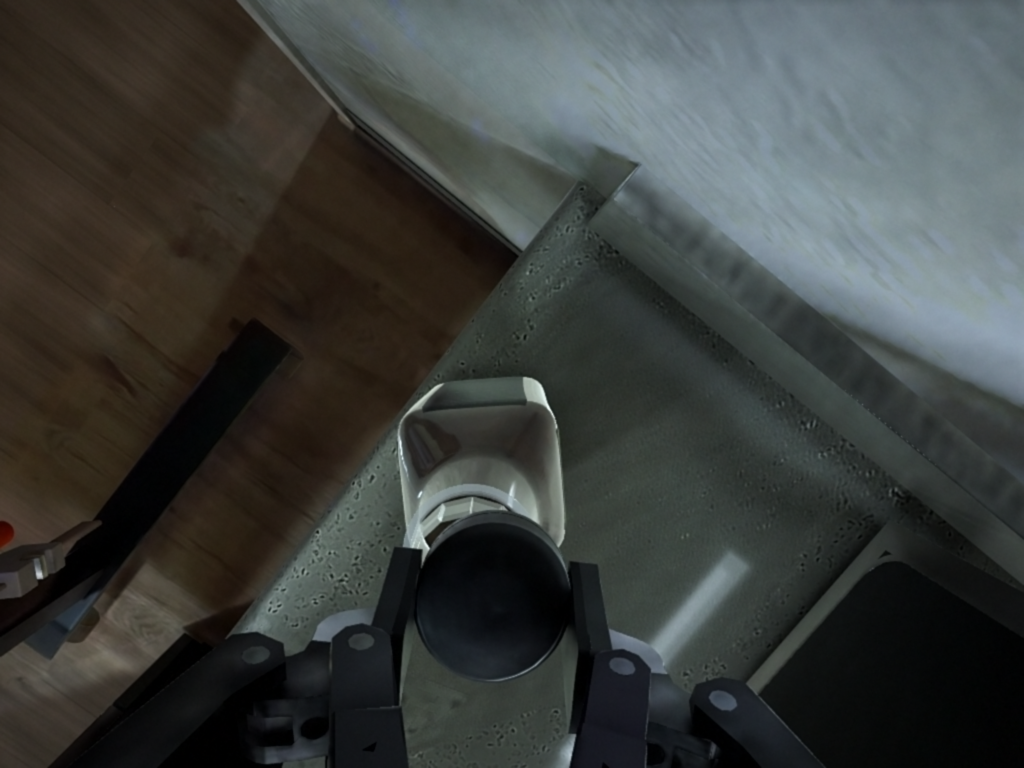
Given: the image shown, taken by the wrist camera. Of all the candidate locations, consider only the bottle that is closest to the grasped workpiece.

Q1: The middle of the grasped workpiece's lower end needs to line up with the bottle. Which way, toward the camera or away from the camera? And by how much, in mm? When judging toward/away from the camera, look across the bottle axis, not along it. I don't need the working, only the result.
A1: toward, 1.2 mm

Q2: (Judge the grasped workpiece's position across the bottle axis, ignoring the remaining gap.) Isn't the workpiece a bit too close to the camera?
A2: No

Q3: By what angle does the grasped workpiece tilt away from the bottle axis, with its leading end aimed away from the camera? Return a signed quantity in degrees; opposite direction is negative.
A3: 5

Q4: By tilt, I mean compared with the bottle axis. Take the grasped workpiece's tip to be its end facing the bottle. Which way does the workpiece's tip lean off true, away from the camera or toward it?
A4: Away
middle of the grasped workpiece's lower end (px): (493, 583)
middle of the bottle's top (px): (468, 572)
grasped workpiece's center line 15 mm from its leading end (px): (493, 601)
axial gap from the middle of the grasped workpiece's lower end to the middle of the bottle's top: 3.3 mm
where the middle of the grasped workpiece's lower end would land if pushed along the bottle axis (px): (493, 579)
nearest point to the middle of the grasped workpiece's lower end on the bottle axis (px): (468, 577)
